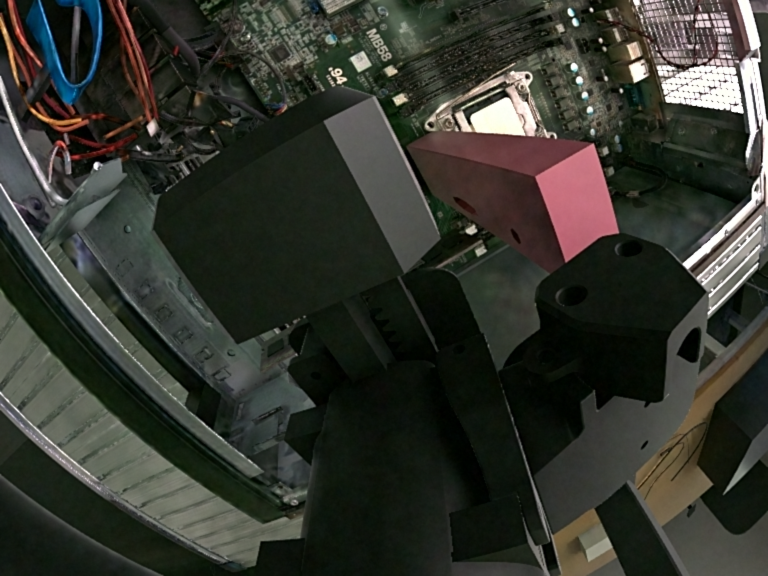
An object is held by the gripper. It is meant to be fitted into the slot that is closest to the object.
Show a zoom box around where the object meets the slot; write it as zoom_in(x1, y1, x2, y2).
zoom_in(380, 150, 540, 310)
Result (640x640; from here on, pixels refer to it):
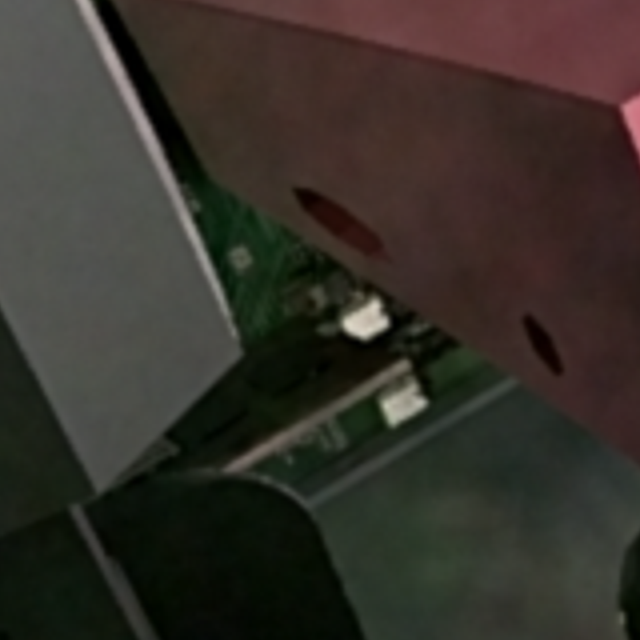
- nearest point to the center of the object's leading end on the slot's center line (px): (295, 247)
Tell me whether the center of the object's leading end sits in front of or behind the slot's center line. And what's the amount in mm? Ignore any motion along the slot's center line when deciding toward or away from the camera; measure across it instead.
Hard to tell from this view: somewhere between 11.0 mm in front and 1.0 mm behind. I'd look again from closer, or from another side.
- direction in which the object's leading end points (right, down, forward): [0.86, -0.51, 0.06]
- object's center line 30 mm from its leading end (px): (173, 444)
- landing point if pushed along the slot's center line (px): (397, 311)
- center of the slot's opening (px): (338, 222)
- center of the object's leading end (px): (354, 337)
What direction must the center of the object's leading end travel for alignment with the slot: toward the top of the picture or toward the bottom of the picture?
up
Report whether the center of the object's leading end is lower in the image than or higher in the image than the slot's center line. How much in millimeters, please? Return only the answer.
lower, 15.2 mm
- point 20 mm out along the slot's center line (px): (219, 291)
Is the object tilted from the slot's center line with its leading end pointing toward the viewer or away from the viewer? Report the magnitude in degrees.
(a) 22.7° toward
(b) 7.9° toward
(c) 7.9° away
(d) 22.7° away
c
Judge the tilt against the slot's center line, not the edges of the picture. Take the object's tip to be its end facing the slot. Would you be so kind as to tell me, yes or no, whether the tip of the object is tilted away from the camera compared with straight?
Yes
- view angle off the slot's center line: 77.9°
